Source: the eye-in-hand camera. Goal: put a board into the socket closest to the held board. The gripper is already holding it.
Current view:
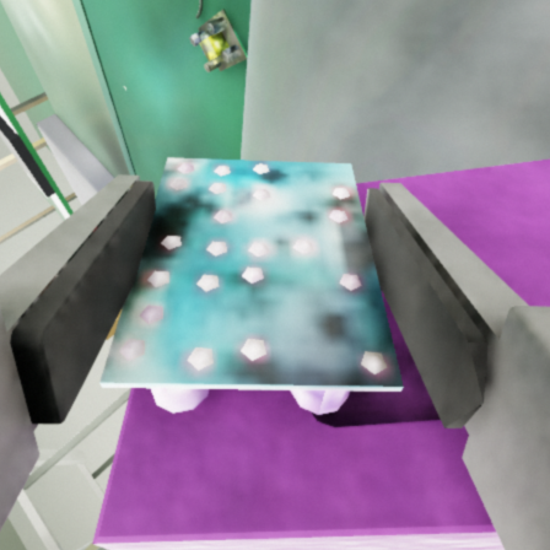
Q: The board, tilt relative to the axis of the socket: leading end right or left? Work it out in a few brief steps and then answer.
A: Leading end at (254, 299)
10 mm back along its center line: (255, 269)
If it were straight, that would be at (244, 270)
The difference has a component of 10.8 px right
At about 5.1 px/mm, that's 10.8 / 5.1 = 2.1 mm
Its rear end leans asin(2.1 / 10) = 12° that way, so its leading end points left
Answer: Left
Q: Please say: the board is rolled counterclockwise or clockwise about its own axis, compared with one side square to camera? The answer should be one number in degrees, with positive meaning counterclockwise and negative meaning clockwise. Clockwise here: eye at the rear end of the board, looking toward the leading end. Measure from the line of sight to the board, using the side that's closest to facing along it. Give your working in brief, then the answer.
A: Across its leading end, its midline runs from (172, 296) to (336, 301)
Square to the camera, that would run from (172, 298) to (336, 300)
So it's rolled about 1° clockwise
Answer: -1
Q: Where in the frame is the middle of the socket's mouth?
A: (383, 304)
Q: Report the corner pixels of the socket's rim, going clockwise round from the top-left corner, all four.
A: (297, 231), (436, 215), (517, 416), (308, 428)
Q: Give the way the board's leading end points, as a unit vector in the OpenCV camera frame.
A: [-0.04, 0.73, 0.68]
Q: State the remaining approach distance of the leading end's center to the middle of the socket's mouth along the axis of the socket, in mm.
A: 7.9 mm
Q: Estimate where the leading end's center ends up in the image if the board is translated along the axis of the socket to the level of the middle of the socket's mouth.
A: (261, 319)
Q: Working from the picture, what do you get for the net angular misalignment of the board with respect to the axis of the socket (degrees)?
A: 12°
